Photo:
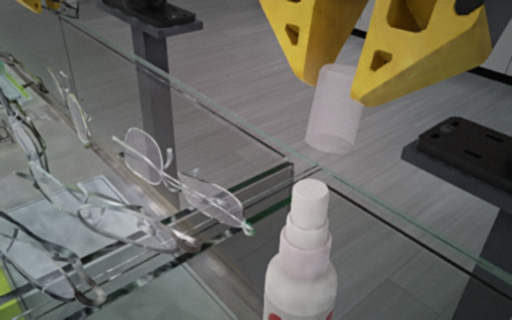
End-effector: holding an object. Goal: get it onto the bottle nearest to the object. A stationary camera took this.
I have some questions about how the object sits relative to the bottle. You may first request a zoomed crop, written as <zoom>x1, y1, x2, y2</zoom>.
<zoom>200, 10, 420, 230</zoom>
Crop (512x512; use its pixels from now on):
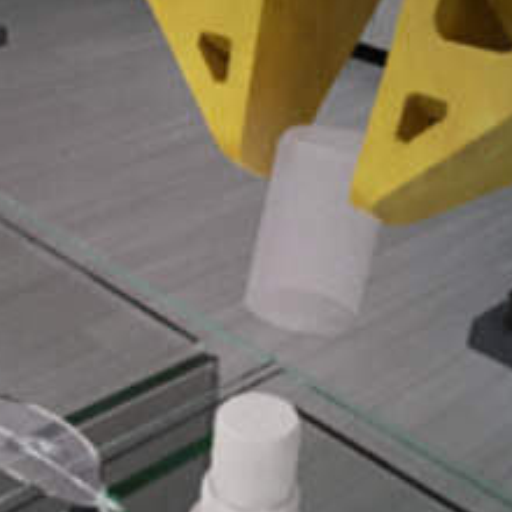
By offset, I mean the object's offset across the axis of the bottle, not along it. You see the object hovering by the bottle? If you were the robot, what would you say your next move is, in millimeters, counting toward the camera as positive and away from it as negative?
+6.8 mm
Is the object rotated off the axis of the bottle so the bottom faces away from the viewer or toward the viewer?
toward
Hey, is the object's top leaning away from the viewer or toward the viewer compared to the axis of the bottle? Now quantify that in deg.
9° away
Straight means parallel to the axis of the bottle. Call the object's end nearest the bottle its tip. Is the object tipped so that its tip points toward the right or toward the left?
Its tip points toward the left.
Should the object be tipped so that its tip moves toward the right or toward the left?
Its tip should move toward the right.
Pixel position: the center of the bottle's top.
(259, 414)
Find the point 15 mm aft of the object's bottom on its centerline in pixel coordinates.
(322, 210)
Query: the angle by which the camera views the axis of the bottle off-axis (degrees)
53
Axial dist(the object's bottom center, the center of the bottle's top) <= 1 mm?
no
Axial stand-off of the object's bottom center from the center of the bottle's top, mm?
14.9 mm
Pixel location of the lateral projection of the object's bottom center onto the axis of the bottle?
(269, 330)
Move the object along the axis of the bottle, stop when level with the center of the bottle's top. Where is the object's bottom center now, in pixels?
(288, 392)
